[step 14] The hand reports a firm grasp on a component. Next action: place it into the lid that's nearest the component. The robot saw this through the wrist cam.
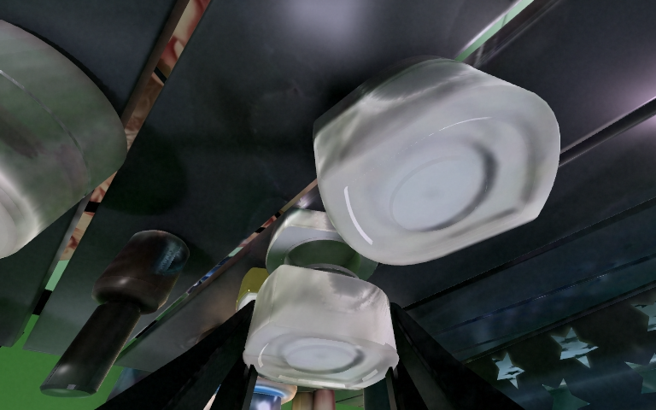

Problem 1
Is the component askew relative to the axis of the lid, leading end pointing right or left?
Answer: Right

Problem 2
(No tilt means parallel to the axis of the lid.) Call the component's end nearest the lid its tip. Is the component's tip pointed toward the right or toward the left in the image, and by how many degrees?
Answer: Toward the right, 4°

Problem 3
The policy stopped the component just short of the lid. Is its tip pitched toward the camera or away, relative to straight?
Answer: Its tip is pitched away from the camera.
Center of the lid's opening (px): (322, 265)
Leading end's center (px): (322, 289)
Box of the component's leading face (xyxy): [283, 263, 362, 310]
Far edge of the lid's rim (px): (323, 286)
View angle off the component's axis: 56°
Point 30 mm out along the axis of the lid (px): (325, 329)
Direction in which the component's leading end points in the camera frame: [0.01, -0.58, 0.81]
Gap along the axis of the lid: 12.6 mm
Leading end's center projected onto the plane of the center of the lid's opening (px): (321, 265)
